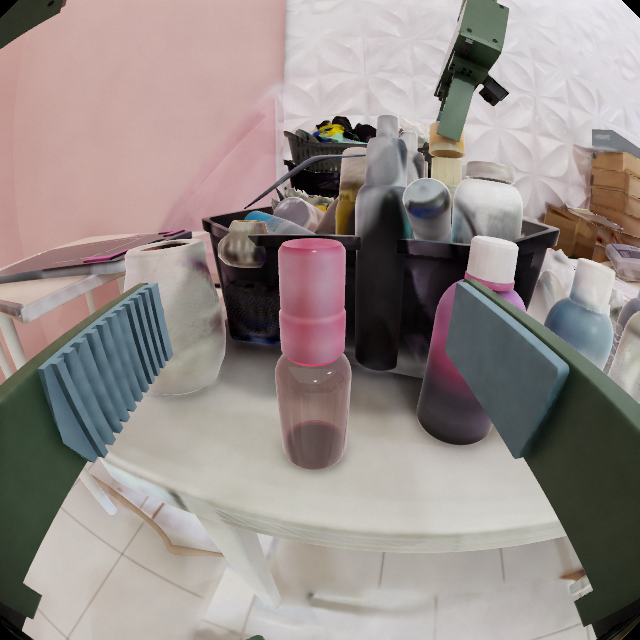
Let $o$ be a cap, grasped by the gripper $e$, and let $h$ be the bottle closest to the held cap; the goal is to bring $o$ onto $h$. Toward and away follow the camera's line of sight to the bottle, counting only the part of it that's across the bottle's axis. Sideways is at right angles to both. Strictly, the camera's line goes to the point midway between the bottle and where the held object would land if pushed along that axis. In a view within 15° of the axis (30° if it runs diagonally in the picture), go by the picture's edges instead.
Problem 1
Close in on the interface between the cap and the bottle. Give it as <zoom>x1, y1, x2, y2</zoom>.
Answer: <zoom>390, 100, 490, 200</zoom>
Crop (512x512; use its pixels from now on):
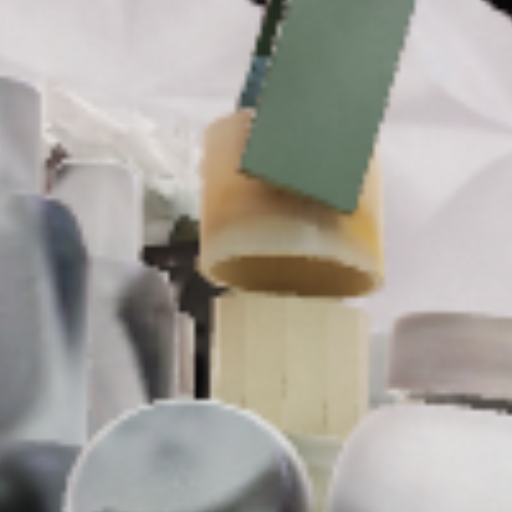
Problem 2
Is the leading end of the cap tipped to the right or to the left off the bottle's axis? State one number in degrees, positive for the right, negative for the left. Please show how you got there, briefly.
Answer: Leading end at (292, 277)
10 mm back along its center line: (292, 233)
If it were straight, that would be at (293, 232)
The difference has a component of 1.0 px to the left
At about 4.75 px/mm, that's 1.0 / 4.75 = 0.2 mm
Its tail end leans asin(0.2 / 10) = 1° that way, so its leading end points to the right
So: 1
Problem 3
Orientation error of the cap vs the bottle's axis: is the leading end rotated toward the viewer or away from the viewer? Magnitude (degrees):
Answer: Toward, 7°
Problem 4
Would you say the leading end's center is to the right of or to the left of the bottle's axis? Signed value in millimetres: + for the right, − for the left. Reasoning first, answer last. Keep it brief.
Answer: Leading end at (292, 277), bottle at (292, 305)
Gap along the axis ≈ 5.4 mm
Pushed straight on, it lands at (291, 302)
Its miss has a component of 0.7 px to the left
Scale that way ≈ 4.7 px/mm
Offset = 0.7 / 4.7 = 0.1 mm
So: -0.1
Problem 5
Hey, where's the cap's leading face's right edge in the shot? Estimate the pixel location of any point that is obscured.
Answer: (385, 286)
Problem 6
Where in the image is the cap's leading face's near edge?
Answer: (292, 252)
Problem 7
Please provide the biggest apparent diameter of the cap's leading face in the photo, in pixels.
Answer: 187 px
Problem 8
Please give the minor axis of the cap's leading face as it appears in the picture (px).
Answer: 48 px
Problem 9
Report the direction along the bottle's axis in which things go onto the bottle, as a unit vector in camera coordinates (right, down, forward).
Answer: [0.00, 0.91, 0.42]
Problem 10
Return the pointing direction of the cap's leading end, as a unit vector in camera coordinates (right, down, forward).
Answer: [-0.03, 0.95, 0.30]
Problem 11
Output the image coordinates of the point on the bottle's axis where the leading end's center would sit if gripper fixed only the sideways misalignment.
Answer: (292, 281)
